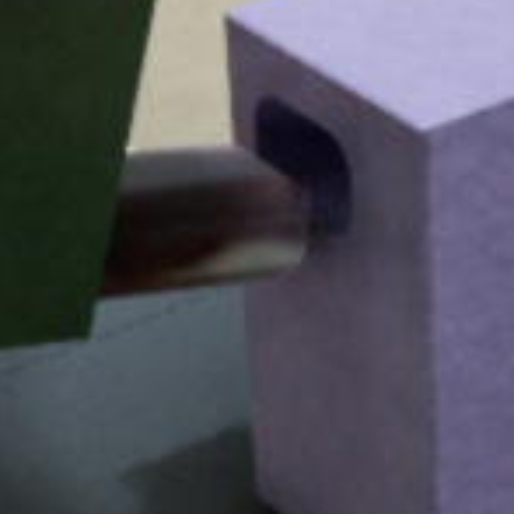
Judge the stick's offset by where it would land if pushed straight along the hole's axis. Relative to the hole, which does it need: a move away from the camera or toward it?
toward
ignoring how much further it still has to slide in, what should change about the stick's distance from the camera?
make it closer
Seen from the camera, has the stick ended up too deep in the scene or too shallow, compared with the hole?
Too deep
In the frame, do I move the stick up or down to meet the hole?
up
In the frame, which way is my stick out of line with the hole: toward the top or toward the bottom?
bottom
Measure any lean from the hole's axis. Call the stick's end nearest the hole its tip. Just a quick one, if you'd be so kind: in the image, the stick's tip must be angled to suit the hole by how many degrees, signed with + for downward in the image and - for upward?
-12.3°
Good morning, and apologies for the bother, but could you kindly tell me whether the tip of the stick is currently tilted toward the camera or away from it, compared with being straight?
Away
